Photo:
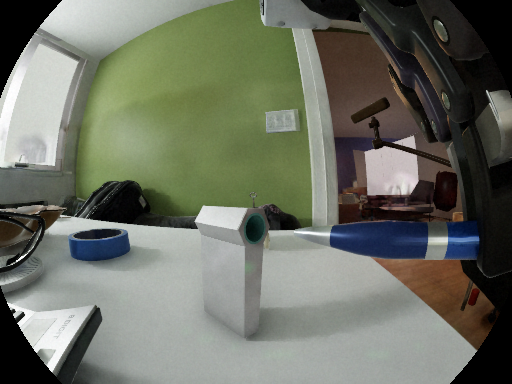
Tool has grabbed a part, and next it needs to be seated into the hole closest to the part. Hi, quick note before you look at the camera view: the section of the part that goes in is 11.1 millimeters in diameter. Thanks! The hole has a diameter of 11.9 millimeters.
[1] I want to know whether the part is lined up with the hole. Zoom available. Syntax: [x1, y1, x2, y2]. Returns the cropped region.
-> [180, 150, 390, 360]
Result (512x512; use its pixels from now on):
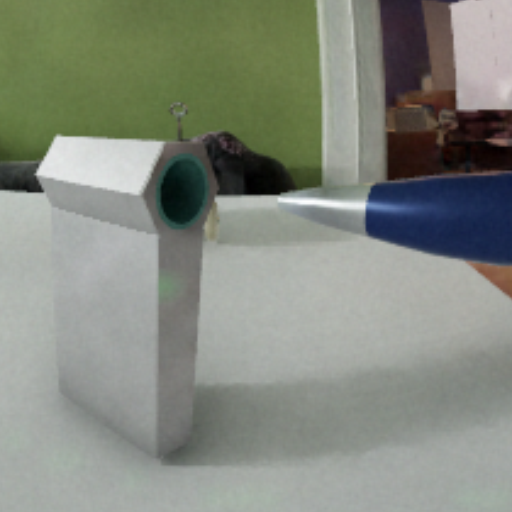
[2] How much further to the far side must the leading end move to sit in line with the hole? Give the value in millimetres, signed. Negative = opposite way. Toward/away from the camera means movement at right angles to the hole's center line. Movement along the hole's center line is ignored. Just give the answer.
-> 0.8
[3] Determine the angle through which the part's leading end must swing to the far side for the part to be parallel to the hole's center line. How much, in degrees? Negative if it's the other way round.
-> 0
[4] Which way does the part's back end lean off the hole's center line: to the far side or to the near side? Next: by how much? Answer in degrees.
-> 0 deg
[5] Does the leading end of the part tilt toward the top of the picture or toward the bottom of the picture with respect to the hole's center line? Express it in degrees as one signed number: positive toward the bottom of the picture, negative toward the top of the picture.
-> 0
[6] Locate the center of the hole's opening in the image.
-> (183,191)
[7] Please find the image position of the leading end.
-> (281,201)
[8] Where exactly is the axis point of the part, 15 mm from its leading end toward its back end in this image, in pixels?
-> (374,210)
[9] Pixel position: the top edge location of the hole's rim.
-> (188,159)
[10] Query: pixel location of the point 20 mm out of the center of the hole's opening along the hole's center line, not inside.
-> (279,203)
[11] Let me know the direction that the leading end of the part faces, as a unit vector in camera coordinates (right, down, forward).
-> [-0.73, 0.03, 0.68]
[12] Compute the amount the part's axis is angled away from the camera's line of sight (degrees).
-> 59
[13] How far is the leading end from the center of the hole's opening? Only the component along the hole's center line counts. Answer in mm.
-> 20.8 mm
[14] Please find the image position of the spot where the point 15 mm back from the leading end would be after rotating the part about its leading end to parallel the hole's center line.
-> (374,210)
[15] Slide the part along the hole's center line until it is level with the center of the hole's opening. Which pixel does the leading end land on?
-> (181,188)
